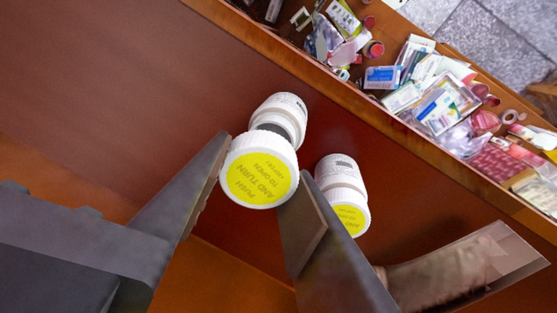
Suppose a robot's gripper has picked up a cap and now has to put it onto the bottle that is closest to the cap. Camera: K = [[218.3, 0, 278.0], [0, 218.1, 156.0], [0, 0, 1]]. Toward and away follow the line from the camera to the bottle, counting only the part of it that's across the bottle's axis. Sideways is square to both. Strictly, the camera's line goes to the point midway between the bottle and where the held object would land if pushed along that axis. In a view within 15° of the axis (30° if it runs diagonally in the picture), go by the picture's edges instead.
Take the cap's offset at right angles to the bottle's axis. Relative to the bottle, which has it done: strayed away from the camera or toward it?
toward
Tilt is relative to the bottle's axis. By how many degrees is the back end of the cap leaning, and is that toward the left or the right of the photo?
10°, toward the right.
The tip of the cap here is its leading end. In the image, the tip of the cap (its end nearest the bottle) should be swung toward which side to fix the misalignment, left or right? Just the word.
right
